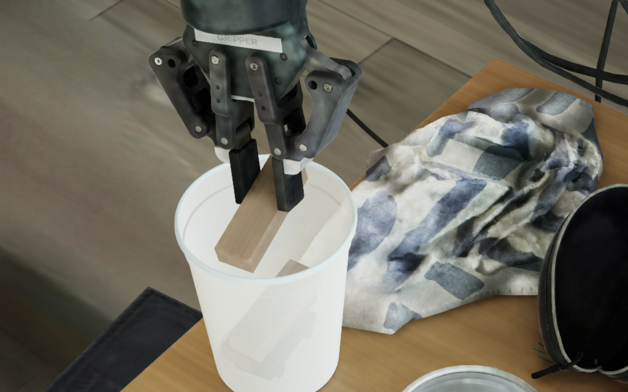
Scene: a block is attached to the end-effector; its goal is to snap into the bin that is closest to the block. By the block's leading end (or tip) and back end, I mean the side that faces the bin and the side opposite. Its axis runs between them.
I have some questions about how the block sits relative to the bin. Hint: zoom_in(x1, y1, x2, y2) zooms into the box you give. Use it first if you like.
zoom_in(130, 42, 480, 392)
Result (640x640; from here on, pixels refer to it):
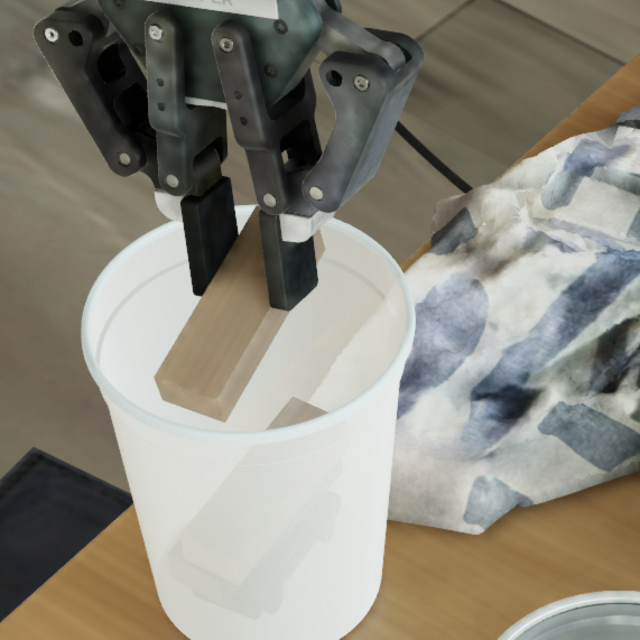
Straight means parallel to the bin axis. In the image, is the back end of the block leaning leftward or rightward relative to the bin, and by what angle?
Leftward, 7°
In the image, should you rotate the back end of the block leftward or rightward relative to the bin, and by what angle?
Rightward, 7°
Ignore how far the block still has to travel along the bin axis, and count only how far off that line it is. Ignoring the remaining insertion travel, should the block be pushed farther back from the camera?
Yes.
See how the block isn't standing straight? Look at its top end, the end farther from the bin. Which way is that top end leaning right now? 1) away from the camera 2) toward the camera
2
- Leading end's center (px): (245, 324)
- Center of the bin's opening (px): (247, 316)
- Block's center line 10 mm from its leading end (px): (239, 308)
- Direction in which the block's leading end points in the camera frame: [0.15, 0.56, 0.82]
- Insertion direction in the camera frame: [0.04, 0.73, 0.68]
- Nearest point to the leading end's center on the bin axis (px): (245, 290)
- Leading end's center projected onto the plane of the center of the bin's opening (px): (247, 350)
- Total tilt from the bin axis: 14°
